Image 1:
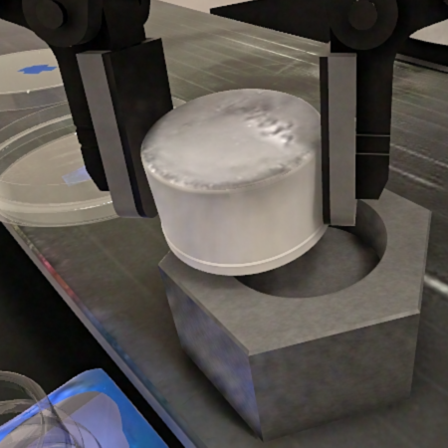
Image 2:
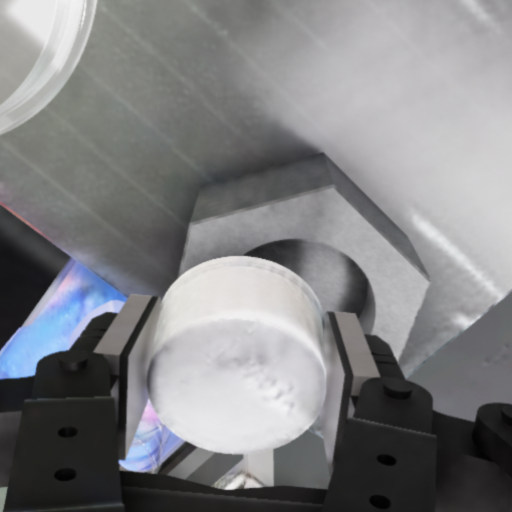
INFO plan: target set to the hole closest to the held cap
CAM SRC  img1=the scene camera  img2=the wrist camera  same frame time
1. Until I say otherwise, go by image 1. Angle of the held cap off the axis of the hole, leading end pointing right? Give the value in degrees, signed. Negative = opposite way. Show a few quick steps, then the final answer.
Leading end at (250,209)
20 mm back along its center line: (238,143)
If it were straight, that would be at (240,137)
The difference has a component of 2.6 px left
At about 4.61 px/mm, that's 2.6 / 4.61 = 0.6 mm
Its tail end leans asin(0.6 / 20) = 2° that way, so its leading end points right
=> 2

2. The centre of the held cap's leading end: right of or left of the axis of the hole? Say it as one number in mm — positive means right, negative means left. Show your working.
Leading end at (250,209), hole at (304,234)
Gap along the axis ≈ 7.7 mm
Pushed straight in, it lands at (253,233)
Its miss has a component of 50.7 px left
Scale that way ≈ 3.97 px/mm
Offset = 50.7 / 3.97 = 12.8 mm
=> -12.8

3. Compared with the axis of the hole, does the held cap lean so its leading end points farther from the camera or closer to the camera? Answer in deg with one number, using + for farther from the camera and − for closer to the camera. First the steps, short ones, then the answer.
Leading end at (250,209)
20 mm back along its center line: (238,143)
If it were straight, that would be at (240,137)
The difference has a component of 4.9 px closer to the camera
At about 2.09 px/mm, that's 4.9 / 2.09 = 2.3 mm
Its tail end leans asin(2.3 / 20) = 7° that way, so its leading end points farther from the camera
=> 7

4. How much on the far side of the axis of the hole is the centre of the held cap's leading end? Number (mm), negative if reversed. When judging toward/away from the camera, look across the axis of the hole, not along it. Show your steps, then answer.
Image 1: leading end at (250,209), hole at (304,234)
Image 2: leading end at (240,327), hole at (293,315)
Let g be the gap along the axis, d the offset away from image 1's camera, and s the offset to the right in image 1
s ≈ -12.8 mm
In image 1 it looks 7.1 mm out along the axis: 0.77 g + 0.64 d + 0.05 s = 7.1
In image 2 it looks 2.1 mm out along the axis: 0.48 g - 0.88 d - 0.07 s = 2.1
Solving: g = 7.7 mm, d = 2.8 mm
=> 2.8
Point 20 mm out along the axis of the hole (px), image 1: (300,167)
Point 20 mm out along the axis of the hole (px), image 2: (296,356)
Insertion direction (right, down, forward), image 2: [0.03, -0.42, 0.90]
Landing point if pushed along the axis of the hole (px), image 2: (241,312)
